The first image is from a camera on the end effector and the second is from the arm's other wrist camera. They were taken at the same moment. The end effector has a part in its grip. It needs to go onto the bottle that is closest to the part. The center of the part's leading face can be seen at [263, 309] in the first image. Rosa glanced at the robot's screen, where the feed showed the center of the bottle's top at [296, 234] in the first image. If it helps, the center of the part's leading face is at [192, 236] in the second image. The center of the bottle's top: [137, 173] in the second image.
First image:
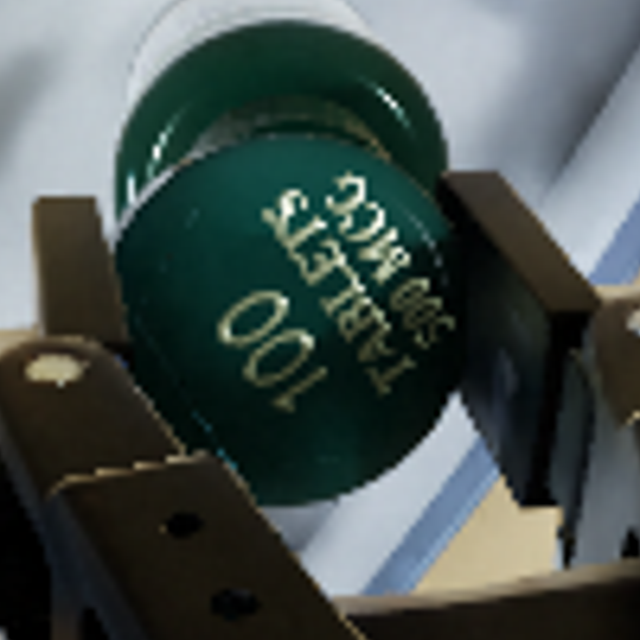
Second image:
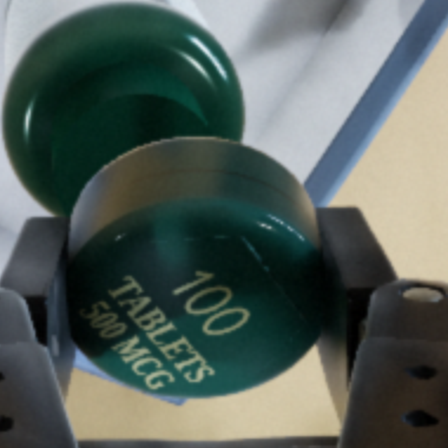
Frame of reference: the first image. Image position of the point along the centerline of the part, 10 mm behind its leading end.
[278, 317]
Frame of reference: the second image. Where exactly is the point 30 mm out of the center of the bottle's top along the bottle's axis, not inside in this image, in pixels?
[156, 247]
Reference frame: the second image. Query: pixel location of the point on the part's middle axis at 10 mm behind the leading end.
[194, 278]
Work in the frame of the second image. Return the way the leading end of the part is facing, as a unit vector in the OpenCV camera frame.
[0.01, -0.62, 0.78]
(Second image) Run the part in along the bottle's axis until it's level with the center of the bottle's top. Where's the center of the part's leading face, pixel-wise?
[169, 167]
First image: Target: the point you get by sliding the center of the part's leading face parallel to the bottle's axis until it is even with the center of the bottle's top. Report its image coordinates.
[251, 242]
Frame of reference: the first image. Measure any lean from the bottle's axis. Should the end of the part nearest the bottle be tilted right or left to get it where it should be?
right
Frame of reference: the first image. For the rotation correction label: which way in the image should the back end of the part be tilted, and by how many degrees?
Left, 9°
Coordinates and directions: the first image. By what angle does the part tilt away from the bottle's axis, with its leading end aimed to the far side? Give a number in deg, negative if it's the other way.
+11
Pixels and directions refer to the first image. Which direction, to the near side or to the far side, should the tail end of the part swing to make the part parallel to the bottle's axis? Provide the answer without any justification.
far side
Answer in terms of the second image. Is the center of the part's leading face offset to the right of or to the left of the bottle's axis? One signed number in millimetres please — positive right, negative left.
+5.9
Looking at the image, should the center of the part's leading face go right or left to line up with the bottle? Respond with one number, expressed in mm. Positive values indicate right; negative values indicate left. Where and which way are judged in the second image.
-5.9
